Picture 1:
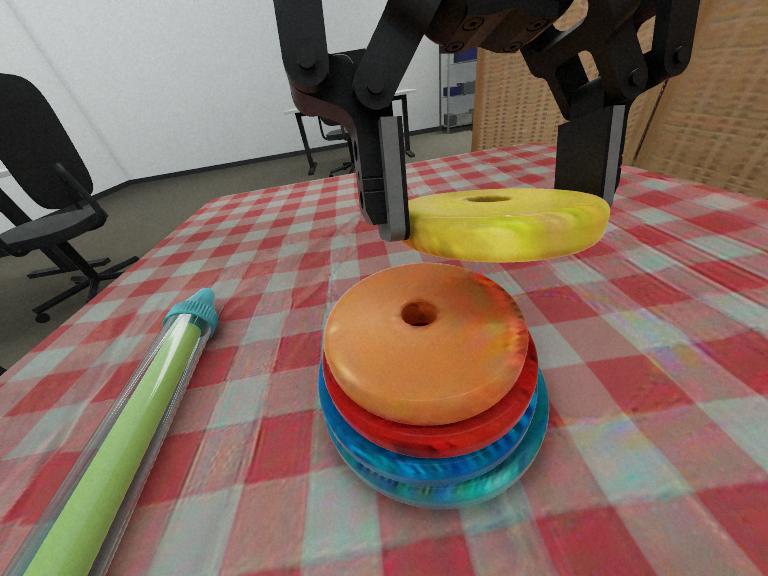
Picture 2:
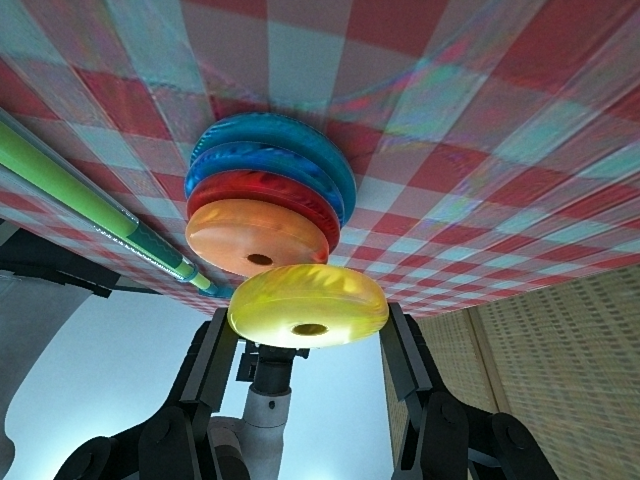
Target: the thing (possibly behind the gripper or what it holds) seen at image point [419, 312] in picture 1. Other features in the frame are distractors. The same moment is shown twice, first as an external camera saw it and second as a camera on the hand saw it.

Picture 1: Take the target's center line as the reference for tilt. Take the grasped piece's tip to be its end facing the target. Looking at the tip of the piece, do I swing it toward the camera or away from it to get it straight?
Away
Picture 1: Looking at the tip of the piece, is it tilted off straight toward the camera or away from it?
Toward
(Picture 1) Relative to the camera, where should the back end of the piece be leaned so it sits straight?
Toward the camera
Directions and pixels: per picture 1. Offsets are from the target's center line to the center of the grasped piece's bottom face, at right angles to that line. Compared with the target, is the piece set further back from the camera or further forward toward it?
Further back
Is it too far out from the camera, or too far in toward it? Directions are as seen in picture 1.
Too far out from the camera, 23.2 mm.
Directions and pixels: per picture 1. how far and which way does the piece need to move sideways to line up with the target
27.4 mm left
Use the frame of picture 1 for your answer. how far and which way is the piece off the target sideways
27.4 mm right
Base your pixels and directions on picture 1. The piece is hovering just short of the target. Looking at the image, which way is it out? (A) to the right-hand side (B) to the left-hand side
A
